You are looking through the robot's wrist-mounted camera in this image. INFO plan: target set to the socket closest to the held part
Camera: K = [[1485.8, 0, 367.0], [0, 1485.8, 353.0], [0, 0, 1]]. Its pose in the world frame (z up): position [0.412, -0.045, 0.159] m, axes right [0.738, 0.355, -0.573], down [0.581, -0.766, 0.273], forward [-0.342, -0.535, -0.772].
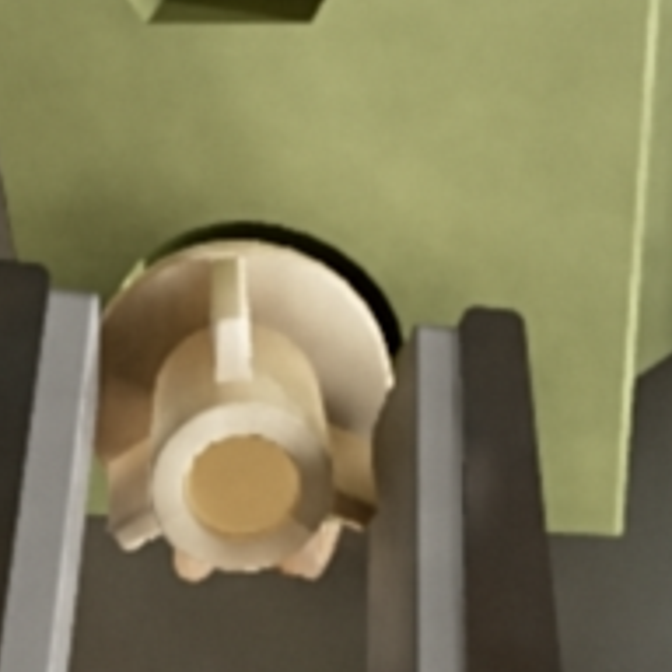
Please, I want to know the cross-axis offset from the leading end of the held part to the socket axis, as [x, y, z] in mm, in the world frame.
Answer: [0.8, -2.2, -0.5]
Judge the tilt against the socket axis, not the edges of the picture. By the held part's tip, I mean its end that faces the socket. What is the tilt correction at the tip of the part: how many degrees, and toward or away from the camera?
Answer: 15° toward the camera
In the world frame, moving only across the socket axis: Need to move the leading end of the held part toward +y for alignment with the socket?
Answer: no
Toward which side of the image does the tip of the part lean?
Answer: Left
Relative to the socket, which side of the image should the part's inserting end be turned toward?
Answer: Right
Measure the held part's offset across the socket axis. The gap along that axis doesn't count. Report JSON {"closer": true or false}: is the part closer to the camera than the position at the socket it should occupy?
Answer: {"closer": true}
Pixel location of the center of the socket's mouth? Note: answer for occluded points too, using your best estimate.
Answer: (258, 353)
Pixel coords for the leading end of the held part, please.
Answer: (236, 387)
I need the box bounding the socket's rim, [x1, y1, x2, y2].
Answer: [112, 220, 406, 471]
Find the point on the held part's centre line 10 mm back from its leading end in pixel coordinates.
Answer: (239, 438)
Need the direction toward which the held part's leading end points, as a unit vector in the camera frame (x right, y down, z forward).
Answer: [-0.10, -0.35, 0.93]
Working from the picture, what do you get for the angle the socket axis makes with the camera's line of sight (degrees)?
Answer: 34 degrees
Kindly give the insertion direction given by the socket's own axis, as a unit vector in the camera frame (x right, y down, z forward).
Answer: [0.11, -0.54, 0.84]
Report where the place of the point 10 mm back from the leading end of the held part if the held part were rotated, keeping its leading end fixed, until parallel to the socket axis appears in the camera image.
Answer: (211, 463)
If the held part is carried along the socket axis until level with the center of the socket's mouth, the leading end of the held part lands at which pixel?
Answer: (255, 329)
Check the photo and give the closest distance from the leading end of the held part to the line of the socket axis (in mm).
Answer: 2 mm
